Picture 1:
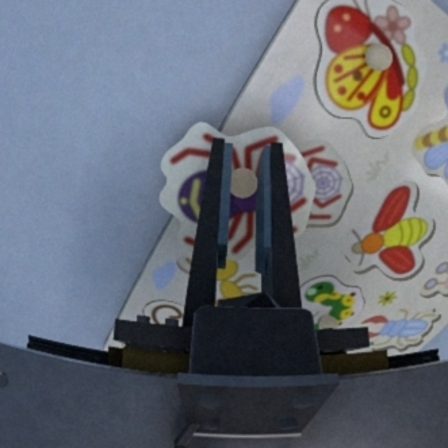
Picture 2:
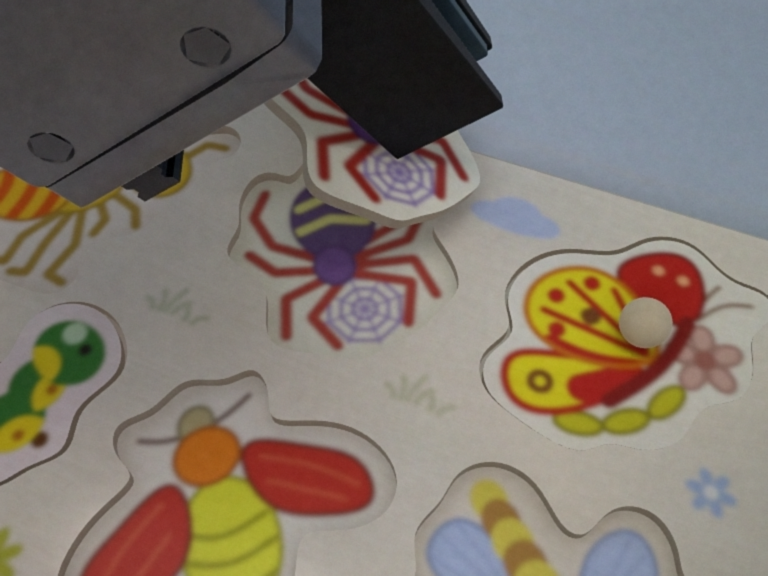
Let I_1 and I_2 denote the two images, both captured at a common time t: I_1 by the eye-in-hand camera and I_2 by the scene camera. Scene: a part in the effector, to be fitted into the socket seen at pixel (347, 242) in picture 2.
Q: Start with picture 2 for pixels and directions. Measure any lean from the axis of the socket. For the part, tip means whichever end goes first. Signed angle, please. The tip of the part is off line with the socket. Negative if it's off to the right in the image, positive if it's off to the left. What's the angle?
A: 23°
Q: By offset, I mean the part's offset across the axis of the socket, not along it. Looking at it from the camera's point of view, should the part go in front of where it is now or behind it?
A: front
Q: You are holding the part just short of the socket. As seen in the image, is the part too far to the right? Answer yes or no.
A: Yes
